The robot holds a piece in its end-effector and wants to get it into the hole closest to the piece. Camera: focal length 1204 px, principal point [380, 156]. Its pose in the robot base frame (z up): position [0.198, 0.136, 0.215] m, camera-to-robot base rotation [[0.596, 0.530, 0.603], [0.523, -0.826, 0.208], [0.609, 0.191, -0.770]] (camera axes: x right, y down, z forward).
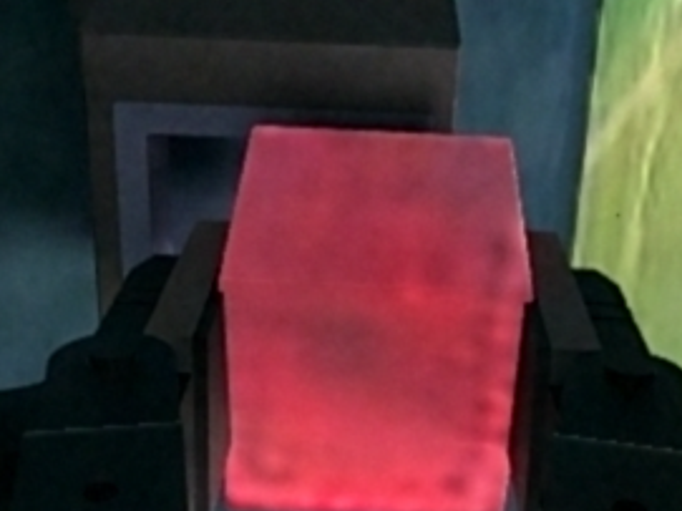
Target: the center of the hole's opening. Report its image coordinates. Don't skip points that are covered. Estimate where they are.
[273, 254]
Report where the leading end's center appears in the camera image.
[376, 241]
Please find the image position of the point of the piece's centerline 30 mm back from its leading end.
[370, 387]
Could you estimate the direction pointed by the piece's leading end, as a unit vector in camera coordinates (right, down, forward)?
[0.02, -0.52, 0.85]
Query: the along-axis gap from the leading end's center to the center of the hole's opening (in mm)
5.3 mm
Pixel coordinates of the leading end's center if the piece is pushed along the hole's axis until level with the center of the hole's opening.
[376, 223]
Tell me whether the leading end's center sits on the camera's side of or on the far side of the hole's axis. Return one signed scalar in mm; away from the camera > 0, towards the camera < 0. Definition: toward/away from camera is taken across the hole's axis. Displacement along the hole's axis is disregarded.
-6.9
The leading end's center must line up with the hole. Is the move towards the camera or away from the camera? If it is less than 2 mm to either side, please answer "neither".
Away
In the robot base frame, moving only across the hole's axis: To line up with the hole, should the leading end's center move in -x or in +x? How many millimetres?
-x, 5.1 mm
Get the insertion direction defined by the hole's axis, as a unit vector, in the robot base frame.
[0.32, 0.55, -0.77]
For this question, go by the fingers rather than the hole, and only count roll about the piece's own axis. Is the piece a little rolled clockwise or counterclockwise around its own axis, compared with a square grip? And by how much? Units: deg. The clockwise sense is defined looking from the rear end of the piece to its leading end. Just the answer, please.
Clockwise, 1°
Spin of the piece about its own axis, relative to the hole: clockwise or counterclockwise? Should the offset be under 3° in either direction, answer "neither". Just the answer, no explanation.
neither
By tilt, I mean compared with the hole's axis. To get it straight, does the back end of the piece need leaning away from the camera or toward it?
Toward the camera
